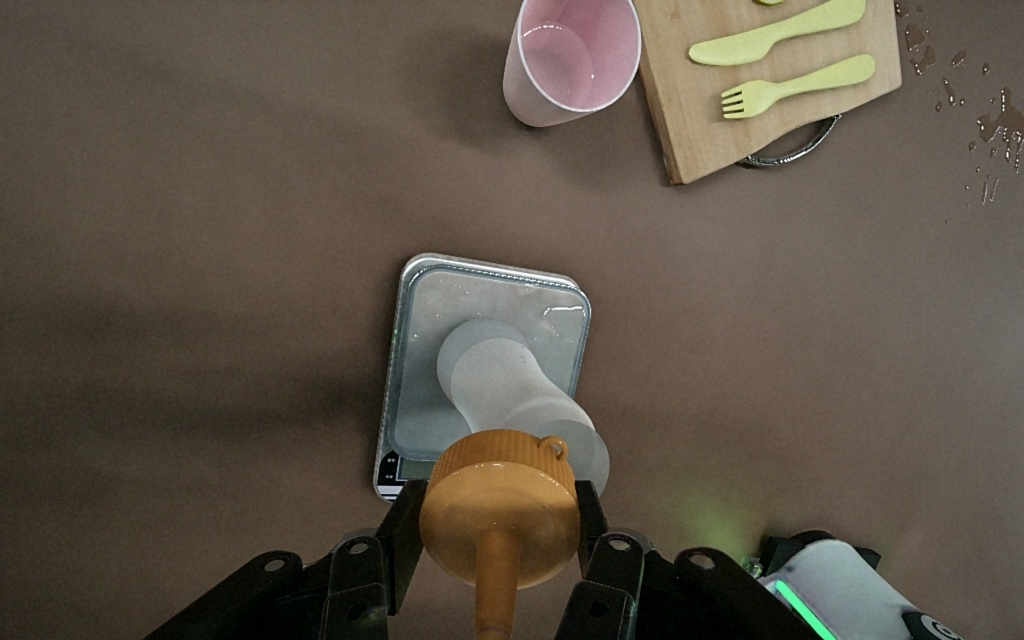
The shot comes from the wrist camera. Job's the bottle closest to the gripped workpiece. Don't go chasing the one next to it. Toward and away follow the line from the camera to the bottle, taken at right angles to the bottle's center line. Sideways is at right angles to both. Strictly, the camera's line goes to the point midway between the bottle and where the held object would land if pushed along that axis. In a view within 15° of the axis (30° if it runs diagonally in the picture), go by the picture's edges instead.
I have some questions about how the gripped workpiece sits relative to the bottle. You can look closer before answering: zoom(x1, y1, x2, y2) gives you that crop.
zoom(270, 220, 690, 640)
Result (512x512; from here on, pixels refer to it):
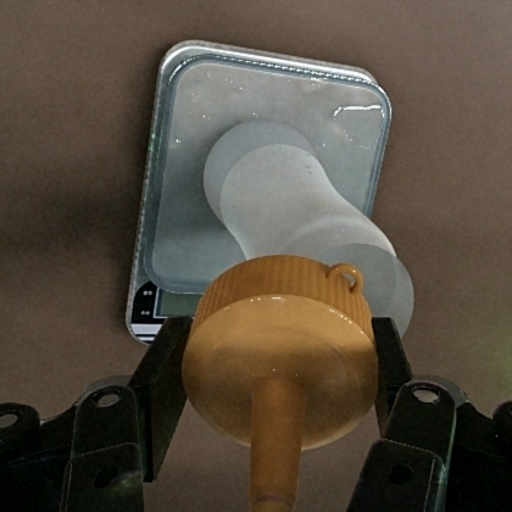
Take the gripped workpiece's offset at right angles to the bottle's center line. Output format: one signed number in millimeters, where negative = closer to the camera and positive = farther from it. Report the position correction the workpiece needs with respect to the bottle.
11
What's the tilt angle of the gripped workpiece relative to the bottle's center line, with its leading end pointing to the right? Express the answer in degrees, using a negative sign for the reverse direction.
+17
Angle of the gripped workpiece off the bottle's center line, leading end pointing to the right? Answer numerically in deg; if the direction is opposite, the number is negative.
+17
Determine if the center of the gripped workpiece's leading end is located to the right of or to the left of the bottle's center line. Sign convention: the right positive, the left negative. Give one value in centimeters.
-2.0
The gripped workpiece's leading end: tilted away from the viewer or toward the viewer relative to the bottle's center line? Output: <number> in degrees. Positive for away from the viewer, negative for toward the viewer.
0
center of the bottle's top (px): (333, 290)
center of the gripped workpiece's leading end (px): (283, 331)
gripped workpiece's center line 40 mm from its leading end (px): (275, 458)
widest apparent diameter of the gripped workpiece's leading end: 178 px
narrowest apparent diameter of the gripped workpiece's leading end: 145 px
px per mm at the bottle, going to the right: 2.9
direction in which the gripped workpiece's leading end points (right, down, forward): [0.02, -0.32, 0.95]
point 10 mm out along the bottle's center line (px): (343, 306)
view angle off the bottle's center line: 35 degrees
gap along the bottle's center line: 2.1 cm
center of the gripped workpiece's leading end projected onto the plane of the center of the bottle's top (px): (269, 294)
